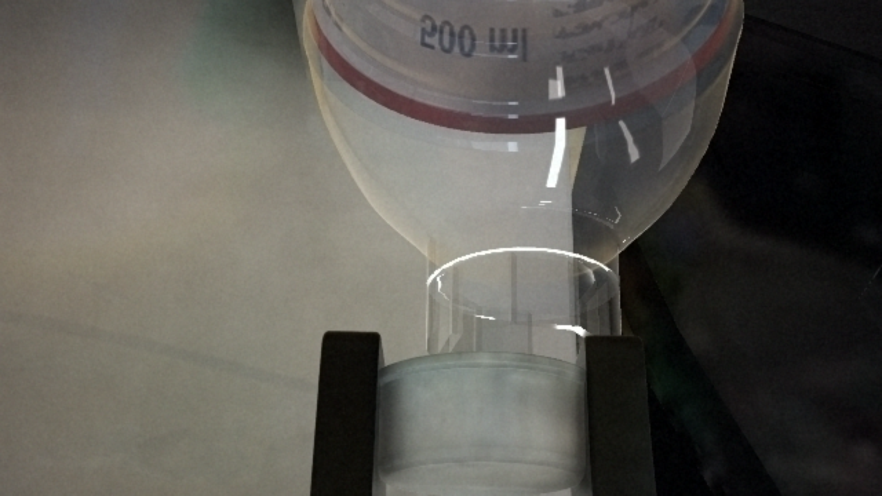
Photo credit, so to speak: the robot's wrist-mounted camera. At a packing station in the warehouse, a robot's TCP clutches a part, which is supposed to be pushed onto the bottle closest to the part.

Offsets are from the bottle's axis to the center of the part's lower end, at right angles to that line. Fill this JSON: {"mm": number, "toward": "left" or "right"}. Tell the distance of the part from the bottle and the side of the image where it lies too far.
{"mm": 5.4, "toward": "left"}
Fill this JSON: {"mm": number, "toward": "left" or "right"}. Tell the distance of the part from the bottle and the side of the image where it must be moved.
{"mm": 5.4, "toward": "right"}
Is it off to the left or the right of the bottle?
left
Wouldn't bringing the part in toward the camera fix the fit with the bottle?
Yes
